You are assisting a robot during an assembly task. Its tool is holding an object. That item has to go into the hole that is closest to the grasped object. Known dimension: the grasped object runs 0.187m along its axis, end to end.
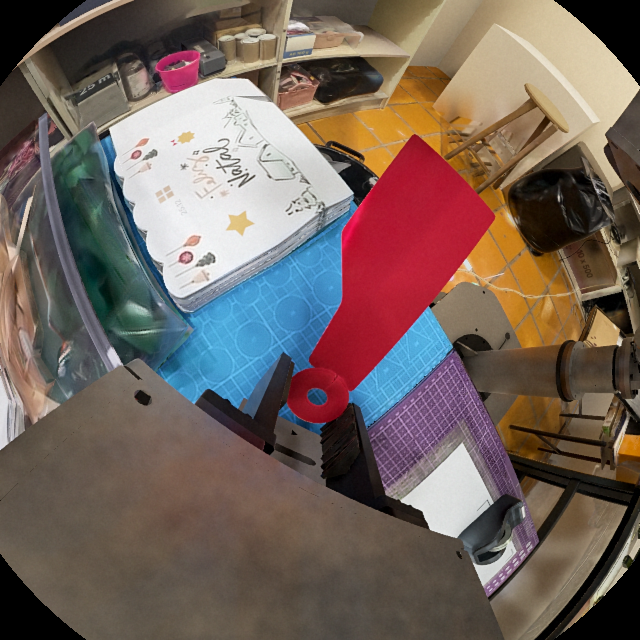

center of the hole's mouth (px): (290, 453)
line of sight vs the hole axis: 49 deg
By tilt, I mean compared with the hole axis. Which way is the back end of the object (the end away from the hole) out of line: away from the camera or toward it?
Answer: Away from the camera
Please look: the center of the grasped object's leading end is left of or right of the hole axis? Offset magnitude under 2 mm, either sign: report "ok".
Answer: left
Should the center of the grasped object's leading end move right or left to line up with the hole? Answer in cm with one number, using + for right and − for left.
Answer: 0.65
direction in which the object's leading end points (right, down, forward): [-0.50, 0.85, 0.14]
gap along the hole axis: 3.18 cm
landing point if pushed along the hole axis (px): (280, 450)
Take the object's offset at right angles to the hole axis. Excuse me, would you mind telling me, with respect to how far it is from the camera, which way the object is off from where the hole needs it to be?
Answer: Too near the camera
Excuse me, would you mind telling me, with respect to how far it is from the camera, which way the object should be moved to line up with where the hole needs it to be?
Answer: Farther from the camera
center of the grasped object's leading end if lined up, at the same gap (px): (312, 423)
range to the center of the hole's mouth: 19.6 cm
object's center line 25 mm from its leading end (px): (323, 388)
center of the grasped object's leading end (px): (302, 419)
